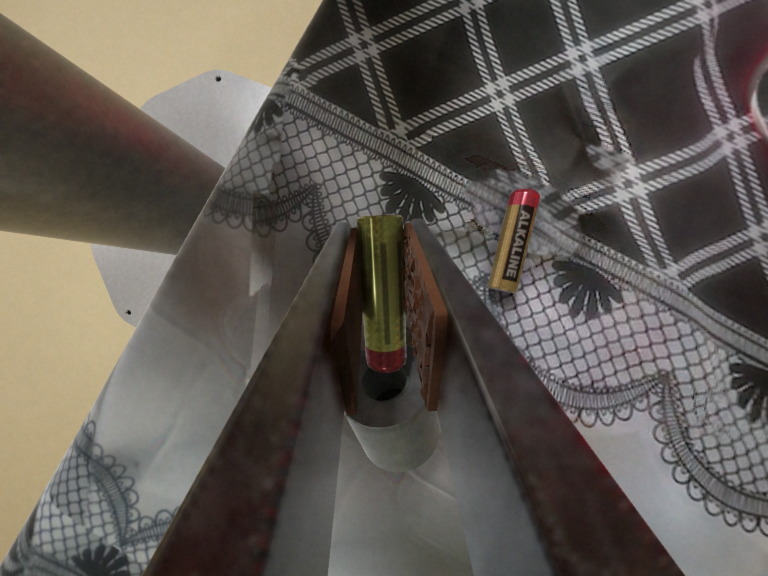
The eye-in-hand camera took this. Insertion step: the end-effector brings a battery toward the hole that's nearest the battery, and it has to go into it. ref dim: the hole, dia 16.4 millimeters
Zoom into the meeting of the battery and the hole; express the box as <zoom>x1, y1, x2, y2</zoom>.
<zoom>260, 210, 510, 460</zoom>
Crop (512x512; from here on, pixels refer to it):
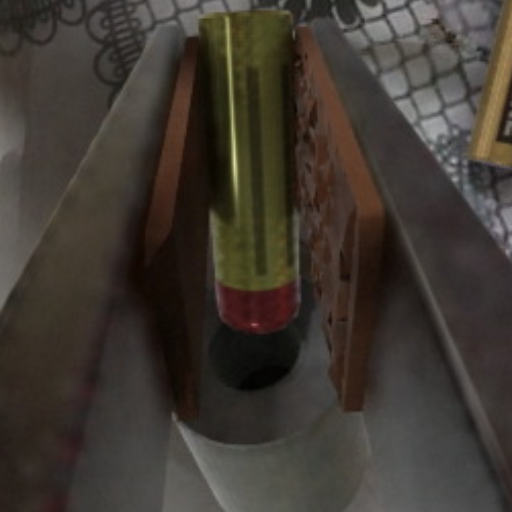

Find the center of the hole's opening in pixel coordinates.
[254, 346]

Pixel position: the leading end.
[259, 321]

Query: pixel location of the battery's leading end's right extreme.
[294, 316]

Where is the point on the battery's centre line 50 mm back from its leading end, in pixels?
[245, 13]

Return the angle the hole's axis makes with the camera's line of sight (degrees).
37°

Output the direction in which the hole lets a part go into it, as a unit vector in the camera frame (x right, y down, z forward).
[0.19, 0.80, 0.57]

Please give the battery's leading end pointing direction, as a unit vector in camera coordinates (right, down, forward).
[0.04, 0.97, 0.25]

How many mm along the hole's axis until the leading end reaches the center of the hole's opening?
6.7 mm

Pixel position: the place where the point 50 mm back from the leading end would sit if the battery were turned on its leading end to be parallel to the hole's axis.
[177, 49]

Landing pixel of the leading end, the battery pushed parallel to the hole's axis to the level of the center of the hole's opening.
[266, 345]

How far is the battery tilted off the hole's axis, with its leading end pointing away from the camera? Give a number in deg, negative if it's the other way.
-19

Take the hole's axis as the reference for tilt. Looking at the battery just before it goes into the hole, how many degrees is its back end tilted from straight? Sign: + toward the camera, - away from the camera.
-19°
